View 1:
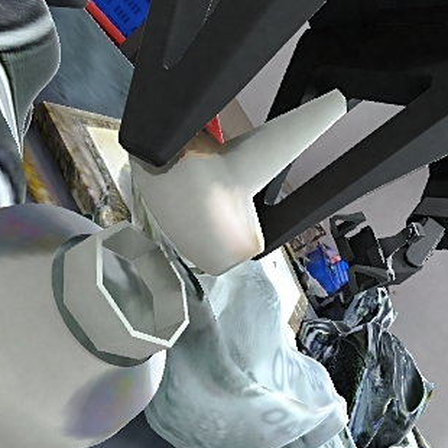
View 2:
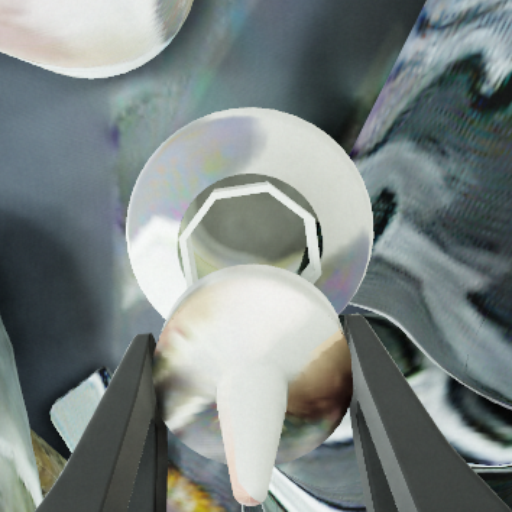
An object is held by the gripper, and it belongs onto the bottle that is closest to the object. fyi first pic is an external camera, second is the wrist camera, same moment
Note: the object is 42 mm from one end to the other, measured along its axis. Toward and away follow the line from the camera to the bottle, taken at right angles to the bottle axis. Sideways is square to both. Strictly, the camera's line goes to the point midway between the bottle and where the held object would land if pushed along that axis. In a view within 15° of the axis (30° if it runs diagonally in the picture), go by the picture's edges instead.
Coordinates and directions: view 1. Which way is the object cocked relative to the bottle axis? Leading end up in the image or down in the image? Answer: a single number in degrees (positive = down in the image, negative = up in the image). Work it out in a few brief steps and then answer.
Leading end at (180, 209)
30 mm back along its center line: (292, 133)
If it were straight, that would be at (295, 140)
The difference has a component of 8.9 px up in the image
At about 5.14 px/mm, that's 8.9 / 5.14 = 1.7 mm
Its tail end leans asin(1.7 / 30) = 3° that way, so its leading end points down in the image
Final answer: 3
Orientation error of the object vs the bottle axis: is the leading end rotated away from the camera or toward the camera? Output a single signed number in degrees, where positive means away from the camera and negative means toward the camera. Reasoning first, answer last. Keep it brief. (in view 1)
If it were straight, the object would be seen about 66° from end-on
It's seen about 72° from end-on
Its tail end leans 72 - 66 = 6° away from the camera, so its leading end points toward the camera
Final answer: -6
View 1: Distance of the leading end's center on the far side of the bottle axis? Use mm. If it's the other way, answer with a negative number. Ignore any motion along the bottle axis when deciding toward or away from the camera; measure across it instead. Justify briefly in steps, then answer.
Leading end at (180, 209), bottle at (148, 282)
Gap along the axis ≈ 10.2 mm
Pushed straight on, it lands at (149, 228)
Its miss has a component of 28.7 px away from the camera
Scale that way ≈ 2.2 px/mm
Offset = 28.7 / 2.2 = 13.0 mm
Final answer: 13.0
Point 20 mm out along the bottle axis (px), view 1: (219, 246)
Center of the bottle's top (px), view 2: (250, 256)
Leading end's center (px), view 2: (252, 349)
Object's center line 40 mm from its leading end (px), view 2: (250, 487)
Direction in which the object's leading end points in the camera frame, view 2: [0.02, -0.31, 0.95]
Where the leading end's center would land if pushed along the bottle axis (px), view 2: (251, 332)
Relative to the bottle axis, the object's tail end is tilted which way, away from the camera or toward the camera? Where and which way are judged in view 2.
Away
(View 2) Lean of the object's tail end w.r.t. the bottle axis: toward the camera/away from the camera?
Away
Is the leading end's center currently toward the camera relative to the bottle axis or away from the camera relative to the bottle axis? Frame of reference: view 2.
Away
